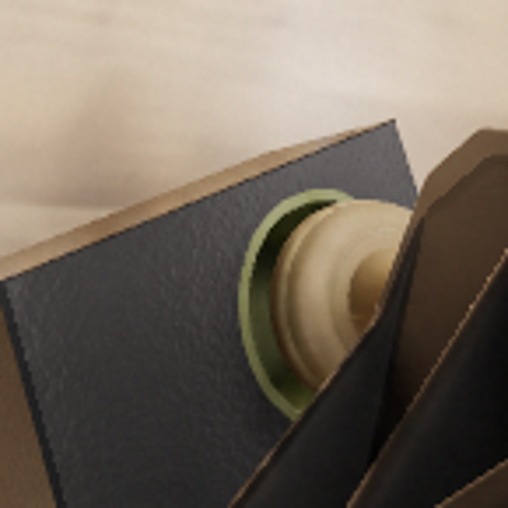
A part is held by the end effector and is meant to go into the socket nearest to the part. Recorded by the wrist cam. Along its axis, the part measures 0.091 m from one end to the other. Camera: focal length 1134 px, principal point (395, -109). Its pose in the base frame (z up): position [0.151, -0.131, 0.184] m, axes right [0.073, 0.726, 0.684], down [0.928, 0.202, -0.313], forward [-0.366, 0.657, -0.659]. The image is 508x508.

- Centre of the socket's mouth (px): (330, 306)
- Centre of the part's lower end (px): (355, 302)
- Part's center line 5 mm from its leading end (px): (369, 301)
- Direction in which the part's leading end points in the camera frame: [-0.46, 0.32, 0.83]
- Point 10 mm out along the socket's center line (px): (372, 301)
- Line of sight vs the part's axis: 26 degrees
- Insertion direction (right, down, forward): [-0.68, 0.31, 0.66]
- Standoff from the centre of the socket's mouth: 4.4 mm
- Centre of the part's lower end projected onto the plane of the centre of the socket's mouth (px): (337, 304)
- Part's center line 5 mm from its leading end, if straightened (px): (377, 299)
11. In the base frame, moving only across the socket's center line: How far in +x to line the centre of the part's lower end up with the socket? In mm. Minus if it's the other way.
0.2
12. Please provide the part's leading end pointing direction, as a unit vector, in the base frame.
[-0.04, 0.27, -0.96]
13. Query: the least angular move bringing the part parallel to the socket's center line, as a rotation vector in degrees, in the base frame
[-16, -2, 0]
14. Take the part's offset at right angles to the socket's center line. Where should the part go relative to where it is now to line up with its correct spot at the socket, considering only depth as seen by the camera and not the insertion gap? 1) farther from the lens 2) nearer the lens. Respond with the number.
2
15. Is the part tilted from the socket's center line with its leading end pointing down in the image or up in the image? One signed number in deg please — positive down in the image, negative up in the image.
-1
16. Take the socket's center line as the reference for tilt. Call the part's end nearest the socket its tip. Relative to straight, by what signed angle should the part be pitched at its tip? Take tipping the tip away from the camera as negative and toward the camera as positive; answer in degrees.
+16°
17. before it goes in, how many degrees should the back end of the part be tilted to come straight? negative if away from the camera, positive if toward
-16°
